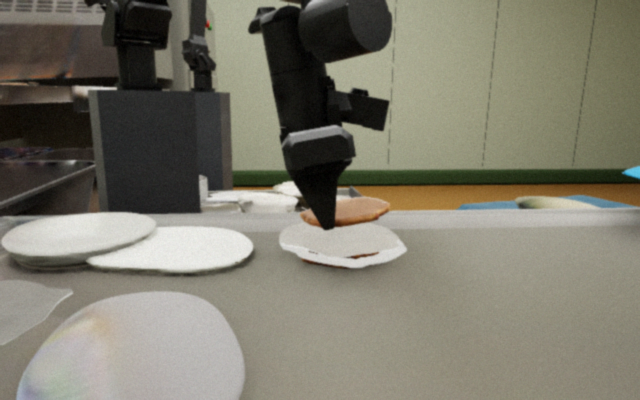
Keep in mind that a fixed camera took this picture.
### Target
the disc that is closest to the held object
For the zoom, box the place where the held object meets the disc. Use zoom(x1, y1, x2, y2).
zoom(260, 100, 510, 350)
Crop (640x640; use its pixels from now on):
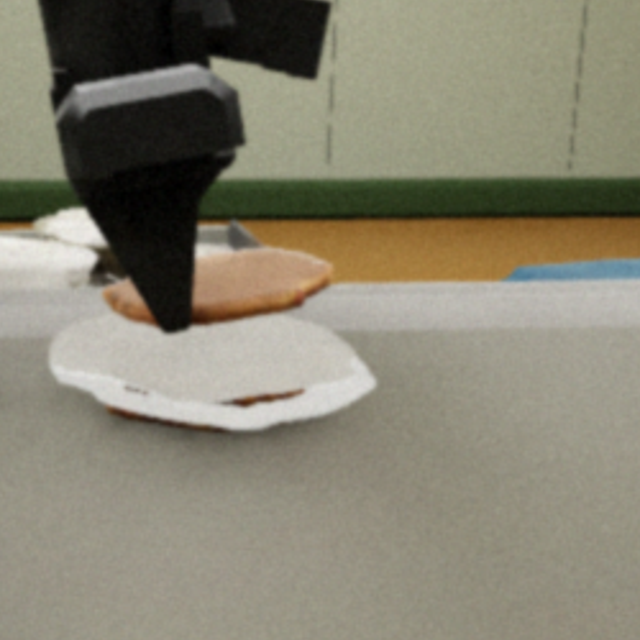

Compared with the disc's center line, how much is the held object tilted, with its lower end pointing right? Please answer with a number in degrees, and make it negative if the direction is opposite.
9.8

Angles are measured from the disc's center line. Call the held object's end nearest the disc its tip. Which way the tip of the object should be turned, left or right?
It should be turned to the left.

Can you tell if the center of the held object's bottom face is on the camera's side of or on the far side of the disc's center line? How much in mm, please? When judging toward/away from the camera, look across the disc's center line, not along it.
Unclear from this view: somewhere between 2 mm to the far side and 17 mm to the far side. I'd look again from closer, or from another side.
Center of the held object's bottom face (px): (216, 293)
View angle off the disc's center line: 72.3 degrees
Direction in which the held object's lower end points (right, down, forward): [0.16, 0.96, 0.23]
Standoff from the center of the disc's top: 21 mm
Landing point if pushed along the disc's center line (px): (215, 340)
